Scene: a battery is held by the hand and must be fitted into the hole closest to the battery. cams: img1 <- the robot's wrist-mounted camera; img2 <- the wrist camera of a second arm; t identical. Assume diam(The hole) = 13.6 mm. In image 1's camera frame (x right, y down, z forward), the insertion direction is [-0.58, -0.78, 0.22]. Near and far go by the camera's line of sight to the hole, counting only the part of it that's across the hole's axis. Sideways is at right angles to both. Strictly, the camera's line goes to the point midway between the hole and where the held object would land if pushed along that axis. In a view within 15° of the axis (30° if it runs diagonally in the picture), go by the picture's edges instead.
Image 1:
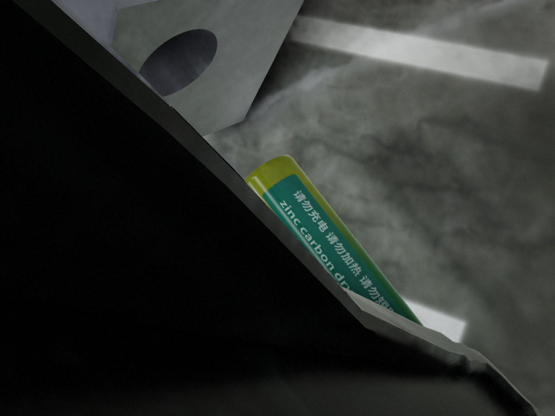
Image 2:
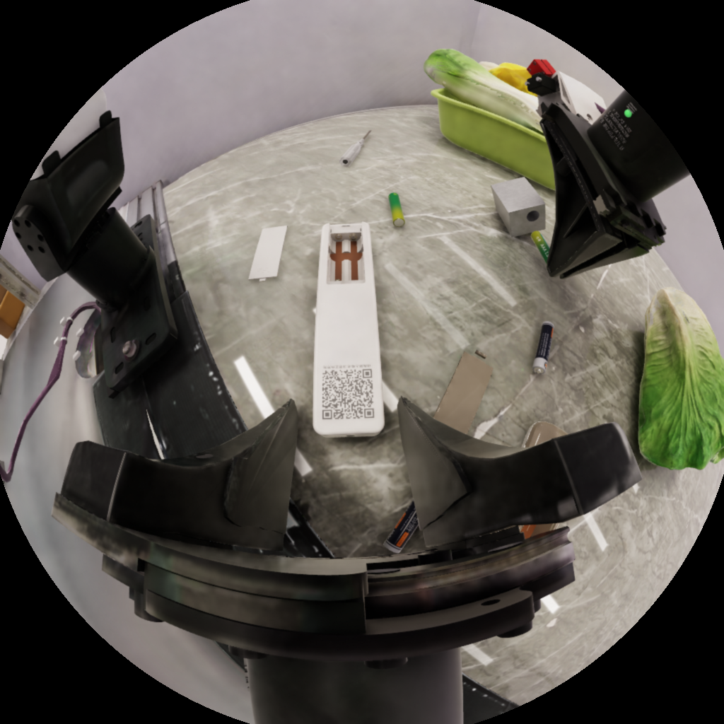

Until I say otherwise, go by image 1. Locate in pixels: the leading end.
(262, 175)
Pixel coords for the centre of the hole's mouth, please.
(178, 65)
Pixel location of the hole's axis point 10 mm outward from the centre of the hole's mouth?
(216, 116)
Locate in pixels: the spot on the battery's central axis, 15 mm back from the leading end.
(322, 254)
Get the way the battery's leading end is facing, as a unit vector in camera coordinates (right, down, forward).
[-0.58, -0.77, 0.25]
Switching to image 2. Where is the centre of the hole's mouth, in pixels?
(533, 216)
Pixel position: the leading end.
(535, 234)
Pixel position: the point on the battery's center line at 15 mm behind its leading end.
(542, 246)
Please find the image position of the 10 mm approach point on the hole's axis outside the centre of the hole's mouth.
(537, 223)
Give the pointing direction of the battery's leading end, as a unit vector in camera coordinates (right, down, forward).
[-0.05, -0.92, 0.38]
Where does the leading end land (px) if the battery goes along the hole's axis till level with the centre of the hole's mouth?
(527, 221)
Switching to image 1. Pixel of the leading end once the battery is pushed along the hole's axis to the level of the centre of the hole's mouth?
(195, 84)
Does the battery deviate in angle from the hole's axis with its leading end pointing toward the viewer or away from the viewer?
Away
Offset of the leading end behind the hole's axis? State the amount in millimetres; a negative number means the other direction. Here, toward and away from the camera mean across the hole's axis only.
8.0
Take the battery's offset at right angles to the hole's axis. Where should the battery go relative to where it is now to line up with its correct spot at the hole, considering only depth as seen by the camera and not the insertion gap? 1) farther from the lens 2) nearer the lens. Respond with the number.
2
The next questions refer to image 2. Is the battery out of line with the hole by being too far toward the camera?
No
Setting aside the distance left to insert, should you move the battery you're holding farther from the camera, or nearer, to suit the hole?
Nearer
